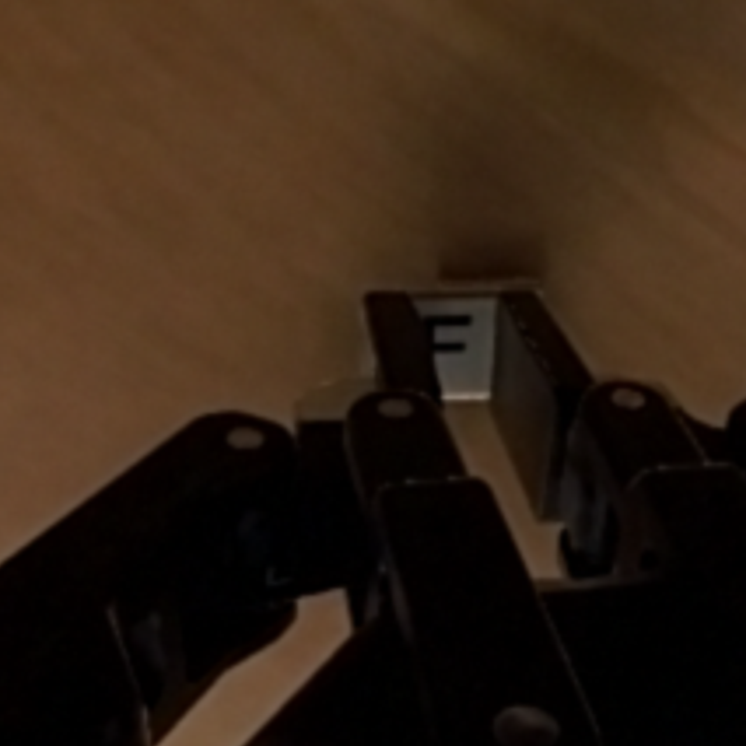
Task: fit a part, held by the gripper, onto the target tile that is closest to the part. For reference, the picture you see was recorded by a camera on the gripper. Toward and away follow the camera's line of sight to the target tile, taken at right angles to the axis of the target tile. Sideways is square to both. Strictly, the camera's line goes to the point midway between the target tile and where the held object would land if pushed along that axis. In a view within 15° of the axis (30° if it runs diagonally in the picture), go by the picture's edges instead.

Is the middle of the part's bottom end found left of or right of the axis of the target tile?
left
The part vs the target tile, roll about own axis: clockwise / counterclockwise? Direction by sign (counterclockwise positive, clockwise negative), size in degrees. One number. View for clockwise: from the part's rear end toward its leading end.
-1
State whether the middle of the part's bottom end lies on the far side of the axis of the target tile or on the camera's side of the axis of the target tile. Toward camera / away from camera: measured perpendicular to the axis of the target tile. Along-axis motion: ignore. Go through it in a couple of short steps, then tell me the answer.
Leading end at (442, 339), target tile at (490, 336)
Gap along the axis ≈ 7.0 mm
Pushed straight on, it lands at (435, 325)
Its miss has a component of 37.4 px towards the camera
Scale that way ≈ 5.3 px/mm
Offset = 37.4 / 5.3 = 7.1 mm
Final answer: camera's side
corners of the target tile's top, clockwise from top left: (439, 285), (545, 283), (538, 384), (434, 388)
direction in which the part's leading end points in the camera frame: [-0.04, -0.28, 0.96]
